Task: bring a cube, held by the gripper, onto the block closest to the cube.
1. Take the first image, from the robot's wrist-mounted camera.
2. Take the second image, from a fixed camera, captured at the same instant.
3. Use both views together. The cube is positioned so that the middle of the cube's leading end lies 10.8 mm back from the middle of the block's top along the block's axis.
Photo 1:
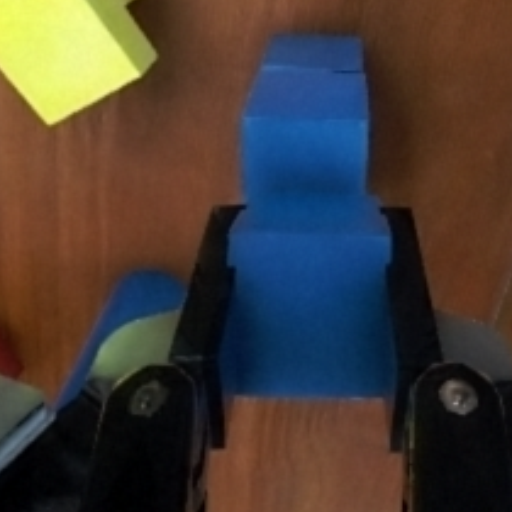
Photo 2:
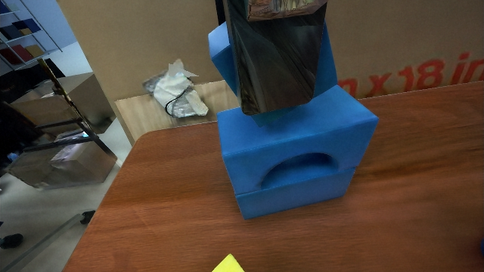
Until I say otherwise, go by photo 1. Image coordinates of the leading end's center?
(313, 258)
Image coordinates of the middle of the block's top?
(303, 229)
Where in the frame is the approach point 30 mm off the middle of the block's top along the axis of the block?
(292, 328)
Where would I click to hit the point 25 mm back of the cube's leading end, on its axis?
(309, 306)
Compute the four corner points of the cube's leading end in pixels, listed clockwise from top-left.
(251, 191), (379, 194), (375, 324), (247, 322)
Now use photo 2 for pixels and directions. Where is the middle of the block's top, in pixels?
(287, 114)
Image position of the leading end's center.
(283, 88)
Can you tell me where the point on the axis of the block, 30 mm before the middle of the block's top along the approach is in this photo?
(288, 37)
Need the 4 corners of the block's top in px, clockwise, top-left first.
(215, 112), (337, 83), (381, 118), (220, 157)
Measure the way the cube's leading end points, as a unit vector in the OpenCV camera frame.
[0.50, 0.60, 0.62]
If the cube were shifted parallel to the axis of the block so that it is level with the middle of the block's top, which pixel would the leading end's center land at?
(283, 111)
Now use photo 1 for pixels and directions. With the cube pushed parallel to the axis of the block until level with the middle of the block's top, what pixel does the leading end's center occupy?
(315, 228)
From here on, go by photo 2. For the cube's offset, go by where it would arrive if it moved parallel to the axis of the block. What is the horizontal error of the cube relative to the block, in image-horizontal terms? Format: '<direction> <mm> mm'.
left 1.7 mm
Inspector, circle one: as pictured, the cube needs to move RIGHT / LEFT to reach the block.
Right
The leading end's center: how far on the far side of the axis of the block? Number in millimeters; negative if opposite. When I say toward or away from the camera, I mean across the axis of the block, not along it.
+2.7
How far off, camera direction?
2.7 mm too far from the camera.
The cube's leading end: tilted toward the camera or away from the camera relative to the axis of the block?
Away
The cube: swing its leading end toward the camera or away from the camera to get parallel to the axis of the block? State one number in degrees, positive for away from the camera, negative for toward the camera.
-6
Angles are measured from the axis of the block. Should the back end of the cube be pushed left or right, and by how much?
Right, 20°
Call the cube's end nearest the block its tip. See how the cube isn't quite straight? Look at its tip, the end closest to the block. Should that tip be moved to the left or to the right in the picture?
Left
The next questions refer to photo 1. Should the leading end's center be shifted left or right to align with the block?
Left
